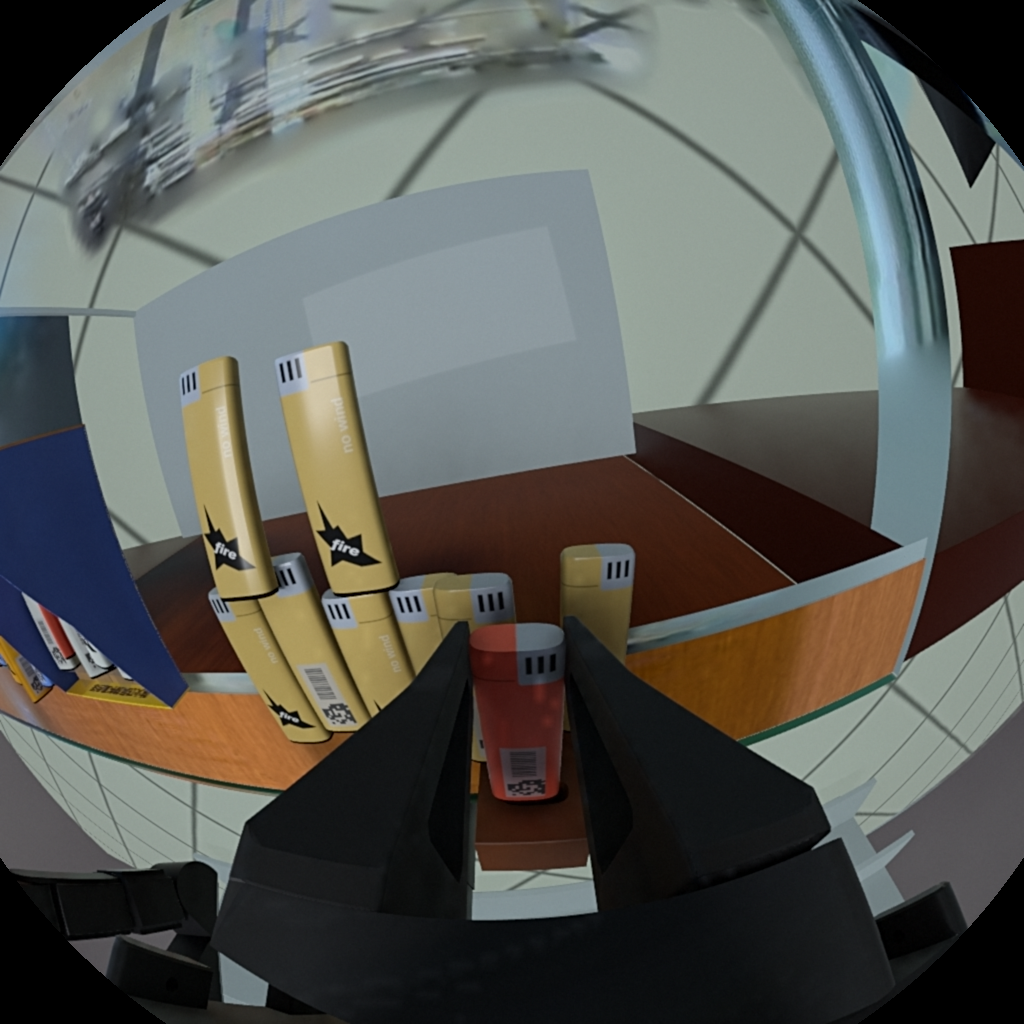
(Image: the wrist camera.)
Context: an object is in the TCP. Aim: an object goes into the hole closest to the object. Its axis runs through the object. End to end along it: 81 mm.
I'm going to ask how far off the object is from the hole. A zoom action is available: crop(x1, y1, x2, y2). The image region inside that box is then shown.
crop(390, 600, 660, 870)
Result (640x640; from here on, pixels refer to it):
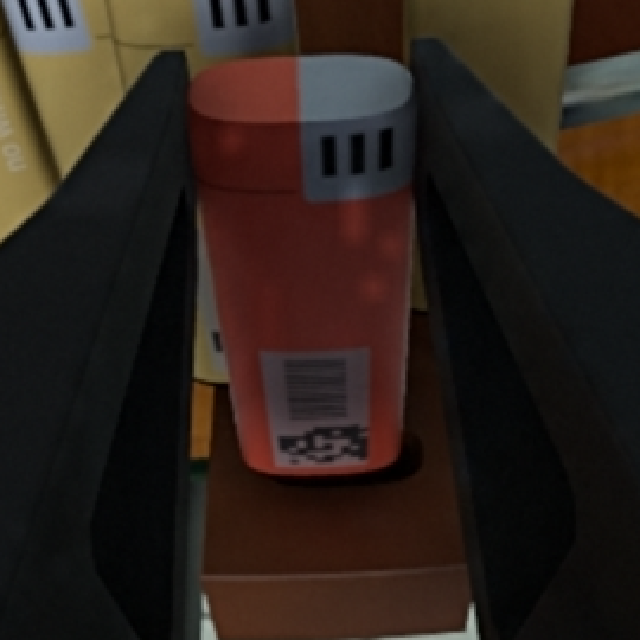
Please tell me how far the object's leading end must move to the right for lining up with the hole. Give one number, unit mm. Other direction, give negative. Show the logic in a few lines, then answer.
Leading end at (321, 449), hole at (343, 456)
Gap along the axis ≈ 2.8 mm
Pushed straight in, it lands at (322, 459)
Its miss has a component of 21.3 px to the left
Scale that way ≈ 6.25 px/mm
Offset = 21.3 / 6.25 = 3.4 mm
Answer: 3.4
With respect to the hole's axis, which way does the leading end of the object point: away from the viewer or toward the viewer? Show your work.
Leading end at (321, 449)
50 mm back along its center line: (310, 266)
If it were straight, that would be at (308, 235)
The difference has a component of 30.1 px toward the viewer
At about 5.37 px/mm, that's 30.1 / 5.37 = 5.6 mm
Its rear end leans asin(5.6 / 50) = 6° that way, so its leading end points away from the viewer
Answer: Away
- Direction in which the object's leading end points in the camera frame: [0.05, 0.91, 0.42]
